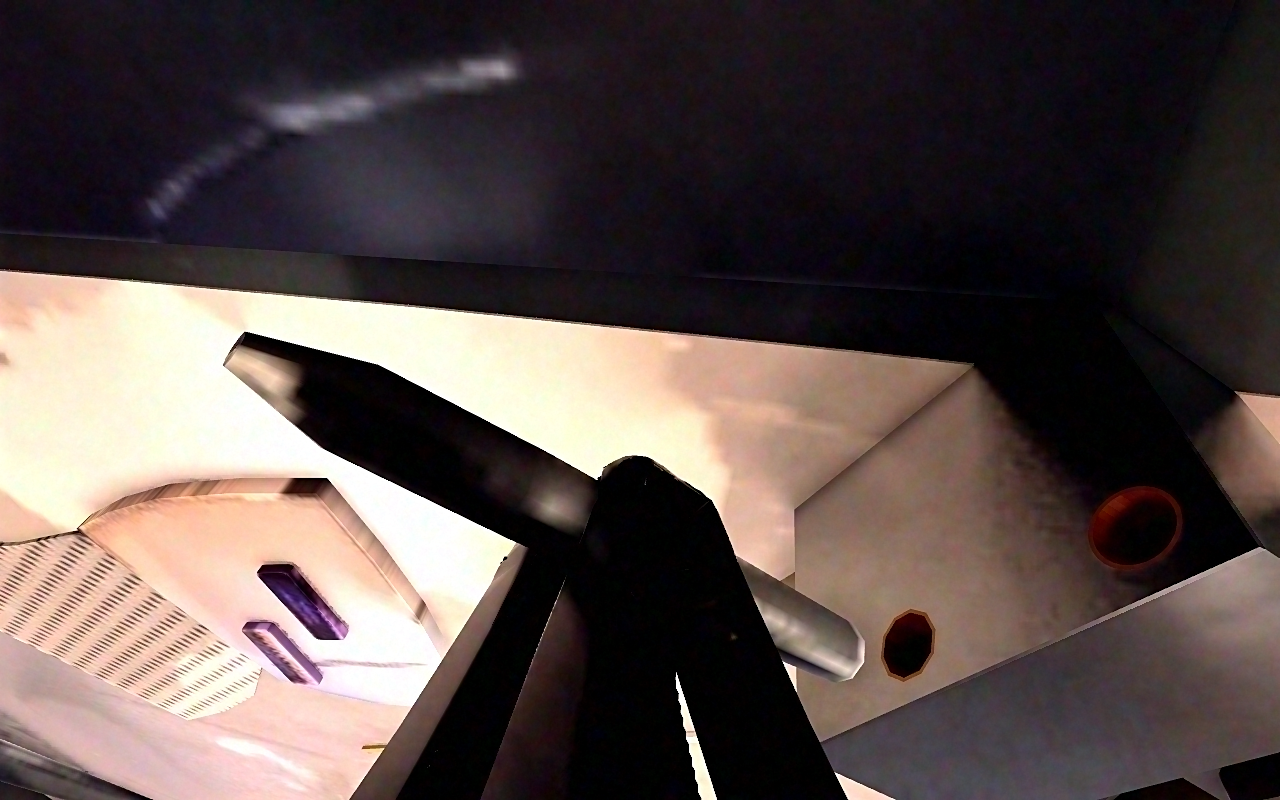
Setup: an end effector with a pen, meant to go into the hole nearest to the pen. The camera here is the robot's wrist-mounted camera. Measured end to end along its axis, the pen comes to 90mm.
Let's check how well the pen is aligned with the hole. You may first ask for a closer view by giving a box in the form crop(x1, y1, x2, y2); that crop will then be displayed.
crop(710, 500, 1010, 800)
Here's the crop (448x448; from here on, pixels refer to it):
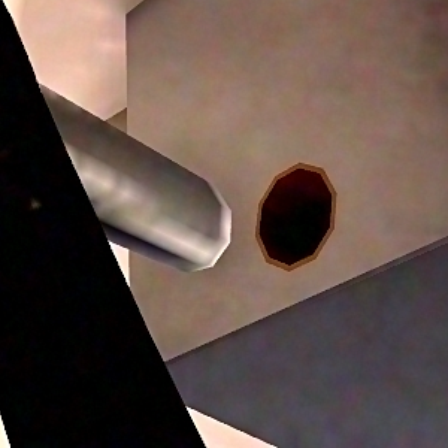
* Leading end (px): (188, 223)
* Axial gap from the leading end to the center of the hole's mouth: 14.3 mm
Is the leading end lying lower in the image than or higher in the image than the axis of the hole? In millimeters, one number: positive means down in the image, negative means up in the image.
5.9
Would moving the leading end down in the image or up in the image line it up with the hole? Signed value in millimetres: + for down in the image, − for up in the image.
-5.9
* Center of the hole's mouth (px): (294, 215)
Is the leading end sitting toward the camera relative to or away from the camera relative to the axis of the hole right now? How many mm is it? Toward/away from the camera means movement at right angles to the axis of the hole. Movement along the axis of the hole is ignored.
Toward, 3.5 mm
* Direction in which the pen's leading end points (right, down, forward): [0.66, 0.47, 0.59]
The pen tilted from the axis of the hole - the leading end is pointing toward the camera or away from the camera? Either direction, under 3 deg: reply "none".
Away
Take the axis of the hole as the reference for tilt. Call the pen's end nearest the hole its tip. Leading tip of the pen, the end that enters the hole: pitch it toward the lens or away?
Toward the lens
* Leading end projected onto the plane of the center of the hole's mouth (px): (295, 277)
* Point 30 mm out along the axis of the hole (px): (72, 100)
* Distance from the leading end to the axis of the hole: 6.8 mm
